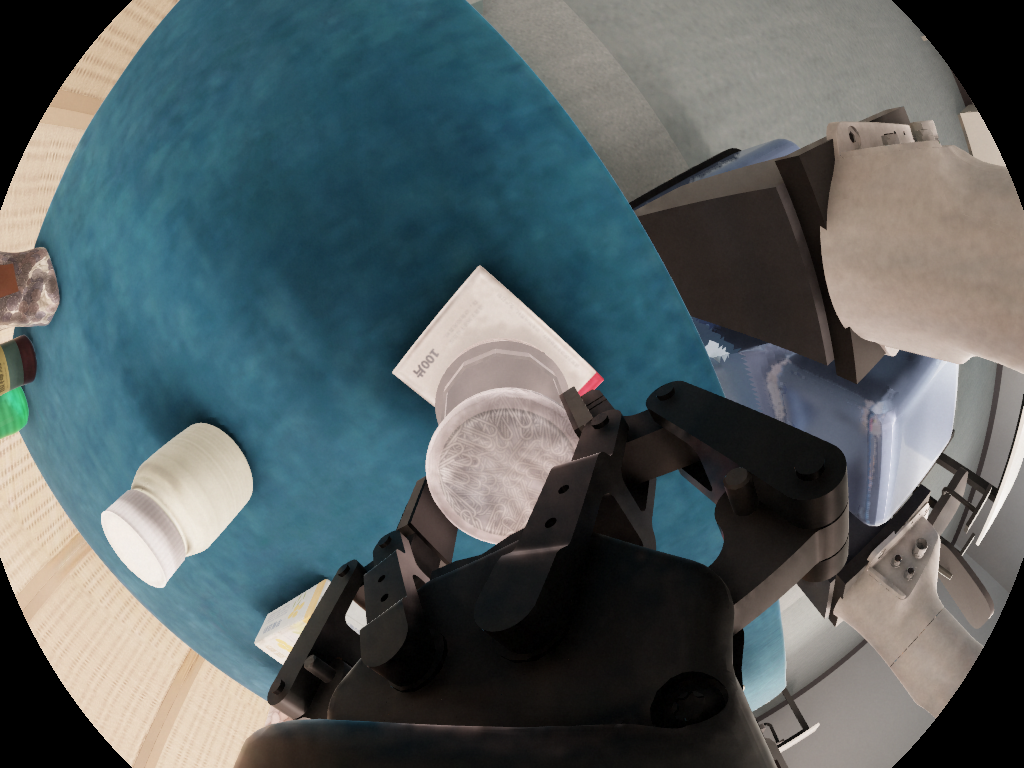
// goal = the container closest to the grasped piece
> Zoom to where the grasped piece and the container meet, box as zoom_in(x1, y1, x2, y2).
zoom_in(360, 250, 680, 570)
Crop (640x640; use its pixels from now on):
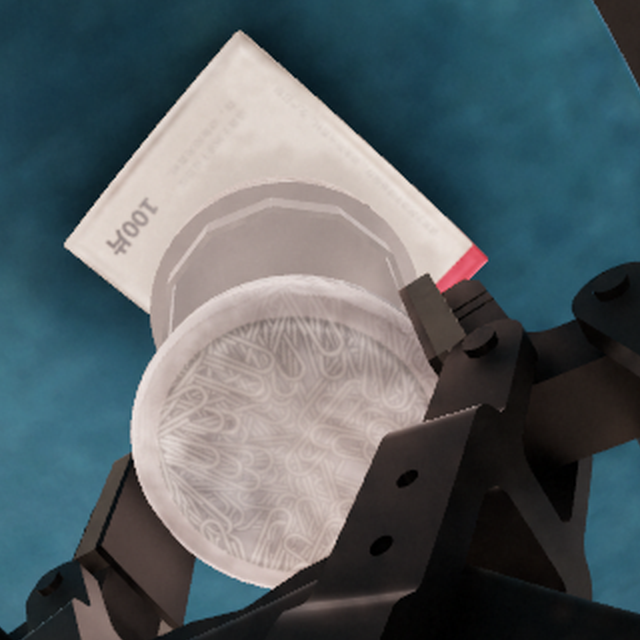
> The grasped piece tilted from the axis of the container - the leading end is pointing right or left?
Right
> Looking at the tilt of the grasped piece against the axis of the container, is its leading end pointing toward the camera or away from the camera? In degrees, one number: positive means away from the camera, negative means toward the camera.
9
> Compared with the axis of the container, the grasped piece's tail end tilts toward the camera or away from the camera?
Toward
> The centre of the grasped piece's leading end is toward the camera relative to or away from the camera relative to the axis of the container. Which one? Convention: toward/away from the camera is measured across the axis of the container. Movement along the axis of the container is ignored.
Away
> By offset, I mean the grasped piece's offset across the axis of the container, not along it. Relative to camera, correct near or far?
Near
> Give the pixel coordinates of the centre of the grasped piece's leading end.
[300, 433]
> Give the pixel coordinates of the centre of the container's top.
[288, 330]
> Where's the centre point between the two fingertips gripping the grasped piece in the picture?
[293, 412]
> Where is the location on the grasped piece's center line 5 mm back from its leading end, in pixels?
[298, 443]
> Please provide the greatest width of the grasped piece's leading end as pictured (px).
318
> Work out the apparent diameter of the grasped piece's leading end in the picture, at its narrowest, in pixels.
290
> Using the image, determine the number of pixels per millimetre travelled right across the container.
4.6
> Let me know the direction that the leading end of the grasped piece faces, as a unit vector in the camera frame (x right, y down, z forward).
[0.05, -0.18, 0.98]
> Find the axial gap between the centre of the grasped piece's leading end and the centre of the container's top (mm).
25
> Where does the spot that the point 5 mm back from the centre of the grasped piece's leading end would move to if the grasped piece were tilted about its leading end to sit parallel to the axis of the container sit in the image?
[301, 446]
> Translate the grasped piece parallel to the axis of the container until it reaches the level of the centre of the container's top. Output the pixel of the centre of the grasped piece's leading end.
[292, 376]
